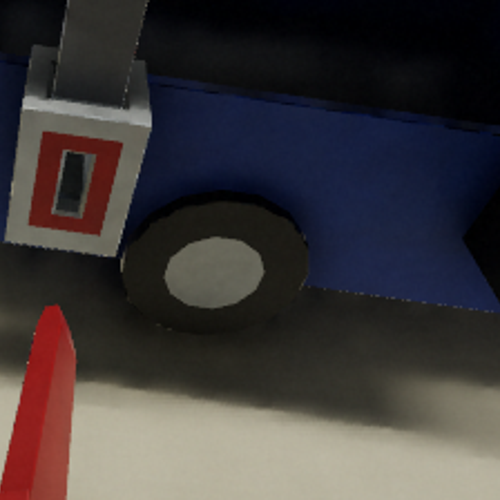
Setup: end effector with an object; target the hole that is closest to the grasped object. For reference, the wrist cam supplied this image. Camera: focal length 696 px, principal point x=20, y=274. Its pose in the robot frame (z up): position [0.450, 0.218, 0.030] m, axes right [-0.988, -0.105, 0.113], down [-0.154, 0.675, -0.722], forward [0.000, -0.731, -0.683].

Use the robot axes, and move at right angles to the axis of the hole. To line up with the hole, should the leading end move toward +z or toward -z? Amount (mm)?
+z, 1.9 mm
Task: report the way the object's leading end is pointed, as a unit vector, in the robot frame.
[-0.01, -1.00, 0.00]
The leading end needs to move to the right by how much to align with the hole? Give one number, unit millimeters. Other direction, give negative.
0.6
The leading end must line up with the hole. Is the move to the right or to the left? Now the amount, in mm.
right, 0.6 mm
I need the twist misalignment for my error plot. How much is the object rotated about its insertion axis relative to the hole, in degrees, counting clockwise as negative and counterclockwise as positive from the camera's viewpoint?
26°
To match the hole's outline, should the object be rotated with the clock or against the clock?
with
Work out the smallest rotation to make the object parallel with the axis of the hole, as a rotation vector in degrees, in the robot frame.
[0, 0, 1]
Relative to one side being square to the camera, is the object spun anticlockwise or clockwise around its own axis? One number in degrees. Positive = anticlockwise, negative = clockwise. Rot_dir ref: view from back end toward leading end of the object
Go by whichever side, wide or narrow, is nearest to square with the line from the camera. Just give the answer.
22
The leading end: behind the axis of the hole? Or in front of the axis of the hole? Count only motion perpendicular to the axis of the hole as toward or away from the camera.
behind
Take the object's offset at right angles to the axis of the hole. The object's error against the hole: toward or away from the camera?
Away
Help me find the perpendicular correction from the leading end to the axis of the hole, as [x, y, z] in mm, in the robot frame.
[-0.4, 0.0, 1.9]
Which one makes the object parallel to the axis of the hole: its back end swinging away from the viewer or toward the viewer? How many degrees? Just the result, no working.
0°
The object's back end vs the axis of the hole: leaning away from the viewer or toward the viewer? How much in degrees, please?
0°
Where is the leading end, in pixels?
x=58, y=318
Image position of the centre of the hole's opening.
x=73, y=186
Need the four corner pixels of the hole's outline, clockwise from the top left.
x=65, y=152, x=93, y=156, x=80, y=217, x=54, y=213
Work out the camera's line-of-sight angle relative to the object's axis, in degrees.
46°
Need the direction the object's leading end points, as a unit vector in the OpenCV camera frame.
[0.11, -0.67, 0.73]
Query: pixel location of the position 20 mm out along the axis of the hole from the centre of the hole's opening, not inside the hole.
x=67, y=258
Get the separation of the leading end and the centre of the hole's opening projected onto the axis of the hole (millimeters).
31.5 mm
